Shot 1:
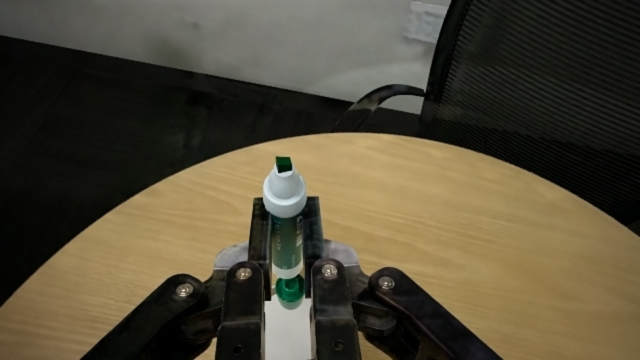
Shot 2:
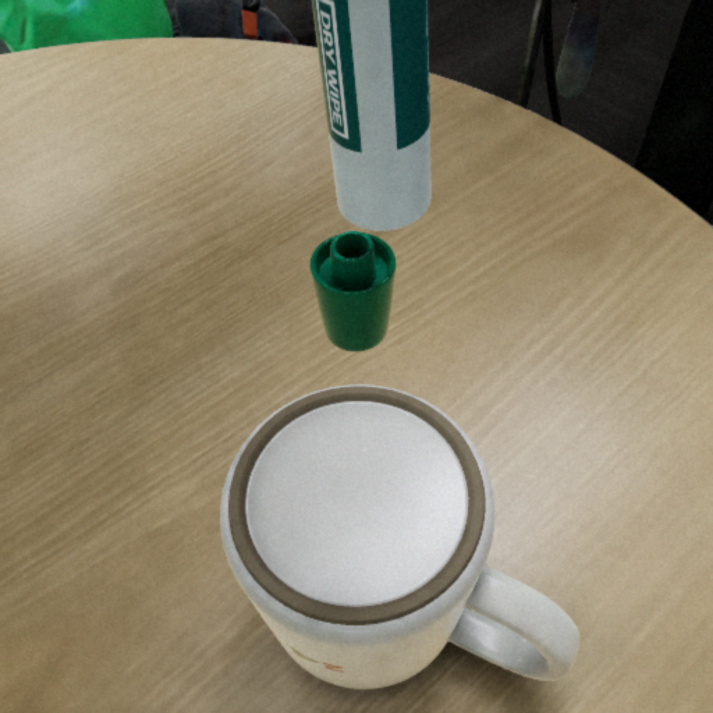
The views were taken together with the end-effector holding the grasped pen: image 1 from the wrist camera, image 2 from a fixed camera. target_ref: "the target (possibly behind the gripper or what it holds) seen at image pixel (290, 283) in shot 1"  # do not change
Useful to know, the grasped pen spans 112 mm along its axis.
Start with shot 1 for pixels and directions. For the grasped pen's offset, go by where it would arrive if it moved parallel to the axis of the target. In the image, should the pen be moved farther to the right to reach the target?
Yes
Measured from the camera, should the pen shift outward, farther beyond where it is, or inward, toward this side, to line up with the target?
Inward
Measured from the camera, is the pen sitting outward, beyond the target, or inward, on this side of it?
Outward
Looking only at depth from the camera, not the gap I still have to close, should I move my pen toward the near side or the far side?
Toward the near side.
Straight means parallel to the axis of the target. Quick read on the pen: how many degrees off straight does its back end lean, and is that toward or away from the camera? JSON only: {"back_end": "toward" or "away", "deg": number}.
{"back_end": "toward", "deg": 3}
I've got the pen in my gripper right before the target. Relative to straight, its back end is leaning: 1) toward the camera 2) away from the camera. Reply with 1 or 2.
1
